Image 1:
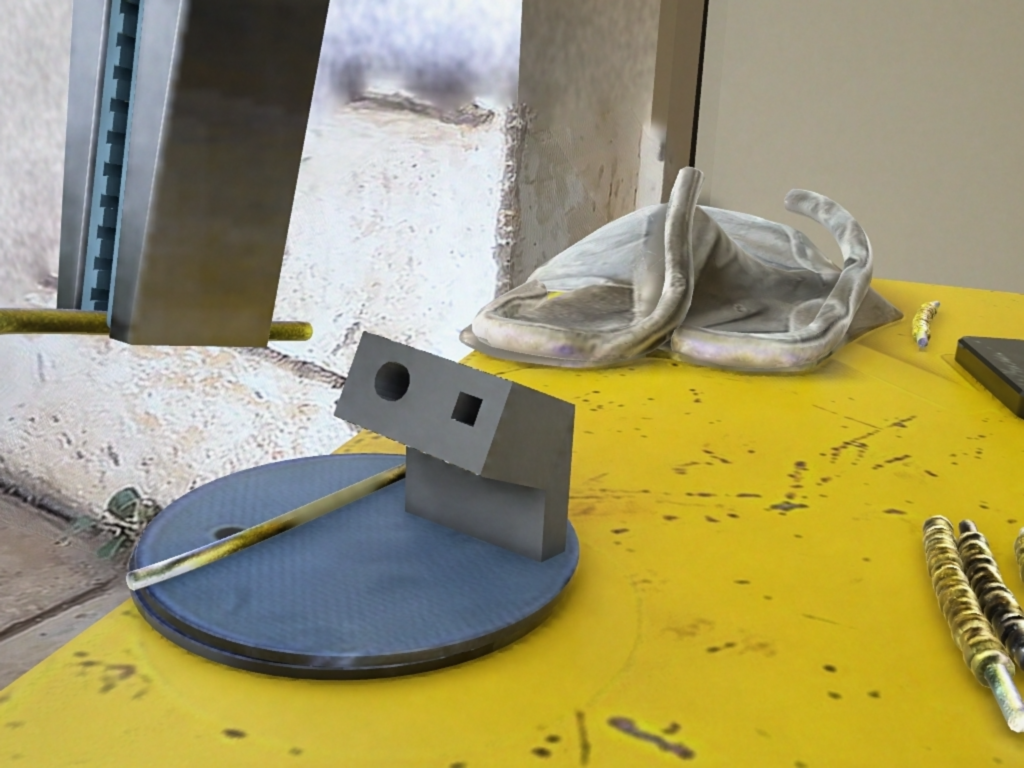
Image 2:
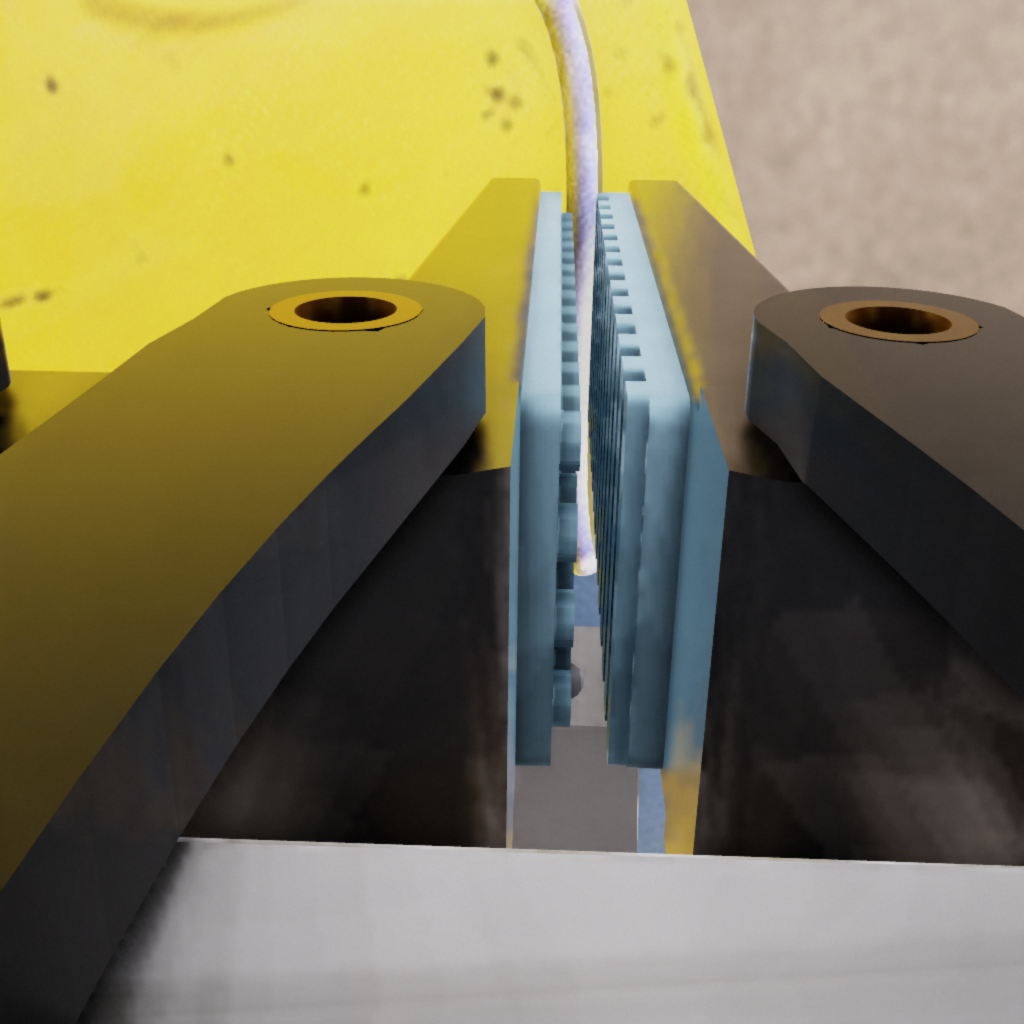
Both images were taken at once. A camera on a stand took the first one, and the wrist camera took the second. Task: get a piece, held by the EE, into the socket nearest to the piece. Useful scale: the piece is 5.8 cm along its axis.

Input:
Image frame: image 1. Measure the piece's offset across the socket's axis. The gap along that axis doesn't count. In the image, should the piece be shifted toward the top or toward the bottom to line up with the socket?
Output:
Toward the bottom
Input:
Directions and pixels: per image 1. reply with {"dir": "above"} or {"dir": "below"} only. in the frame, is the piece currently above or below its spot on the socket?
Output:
{"dir": "above"}
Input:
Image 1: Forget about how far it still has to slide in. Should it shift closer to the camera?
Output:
Yes
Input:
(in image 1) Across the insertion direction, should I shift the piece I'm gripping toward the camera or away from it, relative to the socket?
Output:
I should shift it toward the camera.
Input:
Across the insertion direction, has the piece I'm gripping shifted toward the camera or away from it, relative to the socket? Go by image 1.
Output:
It has shifted away from the camera.
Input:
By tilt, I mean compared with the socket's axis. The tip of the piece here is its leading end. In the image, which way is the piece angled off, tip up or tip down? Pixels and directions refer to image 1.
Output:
Tip up
